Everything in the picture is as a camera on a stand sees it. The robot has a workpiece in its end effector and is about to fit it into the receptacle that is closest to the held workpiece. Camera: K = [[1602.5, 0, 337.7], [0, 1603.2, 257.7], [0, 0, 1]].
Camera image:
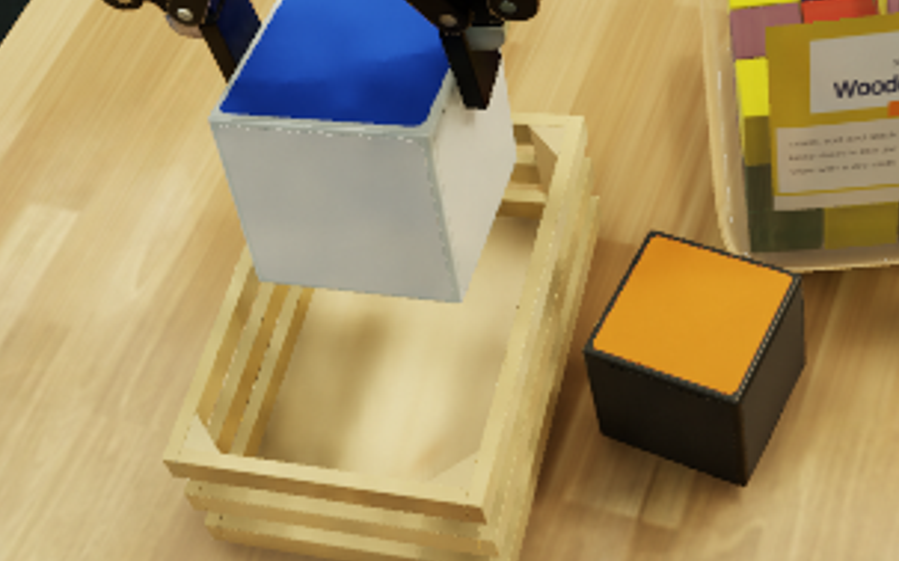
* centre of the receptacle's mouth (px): (381, 280)
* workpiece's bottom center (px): (390, 220)
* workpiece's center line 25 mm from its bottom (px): (377, 164)
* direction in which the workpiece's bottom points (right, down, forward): [0.19, 0.71, 0.68]
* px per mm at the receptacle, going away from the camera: 2.3
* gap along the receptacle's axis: 19.5 mm
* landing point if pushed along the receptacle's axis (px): (402, 254)
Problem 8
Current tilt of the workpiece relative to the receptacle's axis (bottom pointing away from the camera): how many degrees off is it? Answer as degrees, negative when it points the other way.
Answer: -7.7
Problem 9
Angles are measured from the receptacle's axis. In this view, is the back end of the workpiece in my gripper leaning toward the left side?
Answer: No
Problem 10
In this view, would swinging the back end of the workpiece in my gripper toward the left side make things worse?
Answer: No
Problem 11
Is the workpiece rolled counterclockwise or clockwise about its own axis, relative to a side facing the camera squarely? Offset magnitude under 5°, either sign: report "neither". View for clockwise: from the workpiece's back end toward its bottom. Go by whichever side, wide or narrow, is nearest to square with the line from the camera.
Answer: clockwise
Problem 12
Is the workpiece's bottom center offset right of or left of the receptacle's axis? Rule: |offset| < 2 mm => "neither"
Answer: right
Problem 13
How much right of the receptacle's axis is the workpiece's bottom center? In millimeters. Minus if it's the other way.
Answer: +9.9
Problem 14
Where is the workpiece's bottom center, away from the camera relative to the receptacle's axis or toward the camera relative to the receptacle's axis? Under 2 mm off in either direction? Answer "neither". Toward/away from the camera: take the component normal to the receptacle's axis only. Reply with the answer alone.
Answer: away
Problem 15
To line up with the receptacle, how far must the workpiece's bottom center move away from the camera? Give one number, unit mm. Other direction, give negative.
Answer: -7.6
